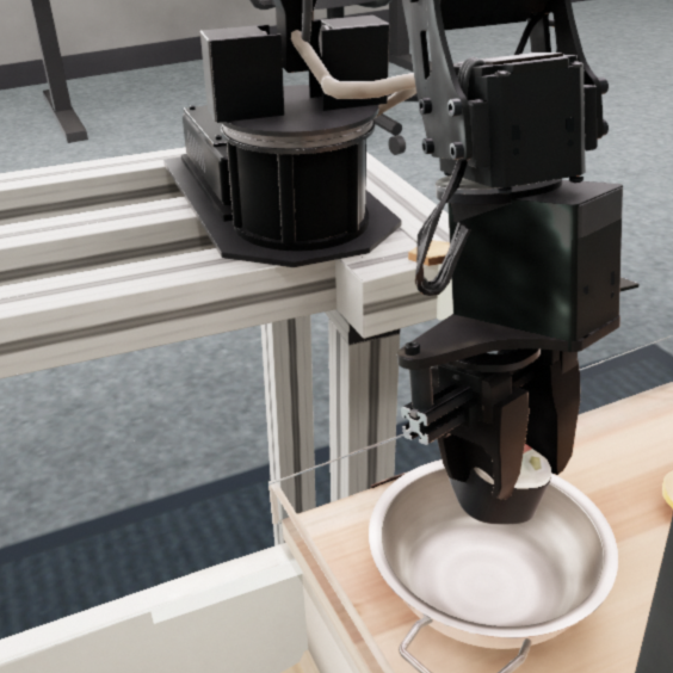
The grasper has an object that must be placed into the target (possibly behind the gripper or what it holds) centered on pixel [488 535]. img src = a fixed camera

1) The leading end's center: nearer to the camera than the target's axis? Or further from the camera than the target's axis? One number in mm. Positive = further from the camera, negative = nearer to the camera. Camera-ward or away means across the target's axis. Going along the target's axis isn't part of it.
-0.3
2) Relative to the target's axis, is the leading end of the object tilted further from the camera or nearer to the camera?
Further
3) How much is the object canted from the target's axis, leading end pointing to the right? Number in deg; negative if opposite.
-12
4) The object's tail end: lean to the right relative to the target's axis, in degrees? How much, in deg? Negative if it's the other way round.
12
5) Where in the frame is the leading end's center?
(491, 492)
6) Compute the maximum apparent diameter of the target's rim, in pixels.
225 px
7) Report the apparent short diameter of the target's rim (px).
157 px
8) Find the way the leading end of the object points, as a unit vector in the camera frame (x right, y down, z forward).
[-0.12, 0.80, 0.59]
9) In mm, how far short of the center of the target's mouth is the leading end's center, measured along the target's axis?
23.0 mm
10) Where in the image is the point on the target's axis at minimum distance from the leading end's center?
(492, 491)
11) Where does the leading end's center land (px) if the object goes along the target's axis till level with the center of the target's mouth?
(487, 535)
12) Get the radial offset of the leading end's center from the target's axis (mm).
0.5 mm
